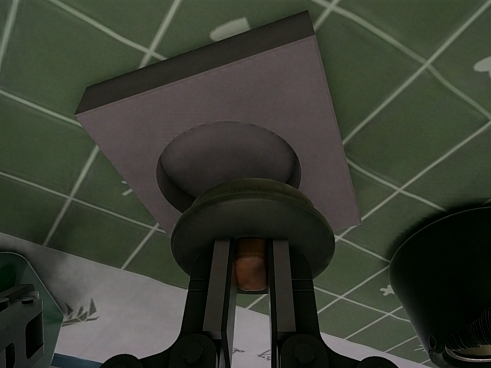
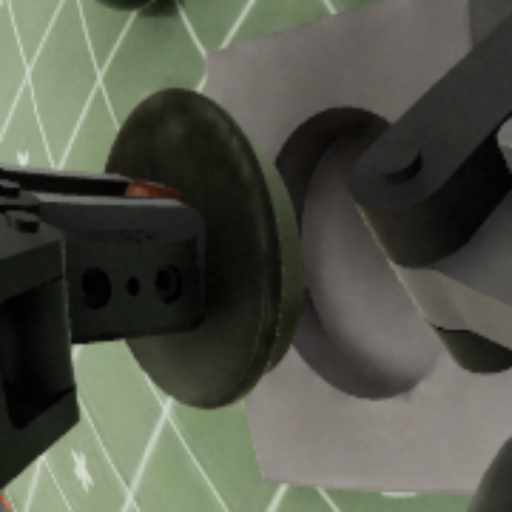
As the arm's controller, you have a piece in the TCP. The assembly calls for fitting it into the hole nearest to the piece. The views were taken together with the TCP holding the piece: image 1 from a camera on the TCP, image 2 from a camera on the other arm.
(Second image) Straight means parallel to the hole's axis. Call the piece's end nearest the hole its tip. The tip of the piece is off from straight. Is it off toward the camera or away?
away
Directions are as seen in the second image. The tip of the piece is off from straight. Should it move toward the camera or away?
toward
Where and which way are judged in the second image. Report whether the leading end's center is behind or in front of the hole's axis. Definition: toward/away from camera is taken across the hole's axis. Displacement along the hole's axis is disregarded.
Behind
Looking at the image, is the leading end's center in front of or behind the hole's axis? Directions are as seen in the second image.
Behind
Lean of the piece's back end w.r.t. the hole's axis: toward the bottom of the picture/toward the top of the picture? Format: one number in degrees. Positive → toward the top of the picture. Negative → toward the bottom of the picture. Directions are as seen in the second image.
+0.1
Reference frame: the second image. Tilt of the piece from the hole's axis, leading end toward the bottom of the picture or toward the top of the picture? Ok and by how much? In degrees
Down, 0.1°
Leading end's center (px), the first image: [252, 222]
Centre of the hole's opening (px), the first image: [229, 179]
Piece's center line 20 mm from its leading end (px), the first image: [252, 267]
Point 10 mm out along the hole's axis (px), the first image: [228, 196]
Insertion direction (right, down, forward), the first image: [-0.02, -0.71, 0.71]
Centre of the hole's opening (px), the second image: [347, 252]
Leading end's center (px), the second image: [224, 252]
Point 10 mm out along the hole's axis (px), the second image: [315, 250]
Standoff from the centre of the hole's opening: 27.9 mm
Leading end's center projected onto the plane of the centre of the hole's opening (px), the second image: [318, 259]
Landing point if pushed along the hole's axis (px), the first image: [250, 172]
